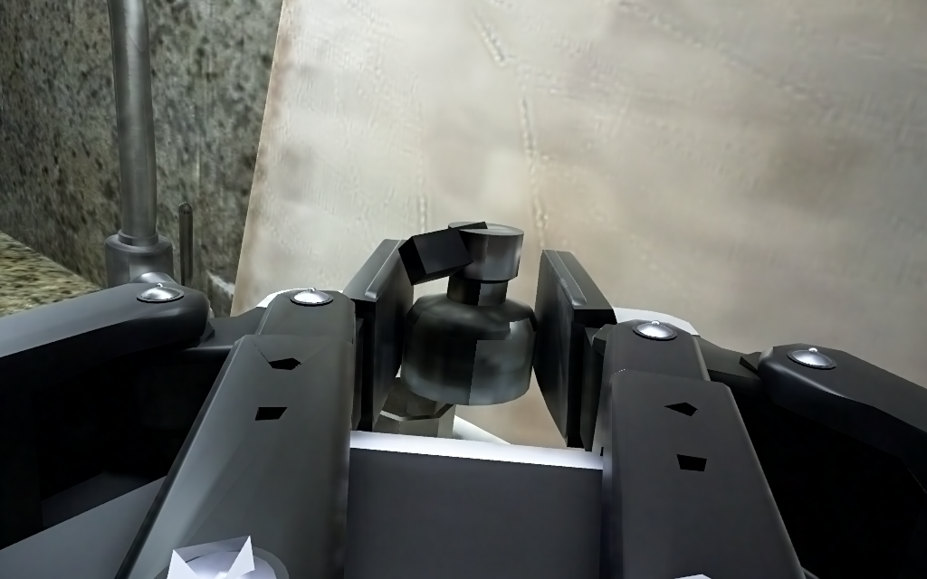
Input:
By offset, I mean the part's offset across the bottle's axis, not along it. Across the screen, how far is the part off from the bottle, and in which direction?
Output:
11.1 mm to the right
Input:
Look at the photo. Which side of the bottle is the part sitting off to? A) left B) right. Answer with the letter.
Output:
B
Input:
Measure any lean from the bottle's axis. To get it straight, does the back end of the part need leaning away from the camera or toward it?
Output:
Toward the camera
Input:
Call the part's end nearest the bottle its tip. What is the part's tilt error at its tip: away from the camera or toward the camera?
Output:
The tip is off by 5° toward the camera.
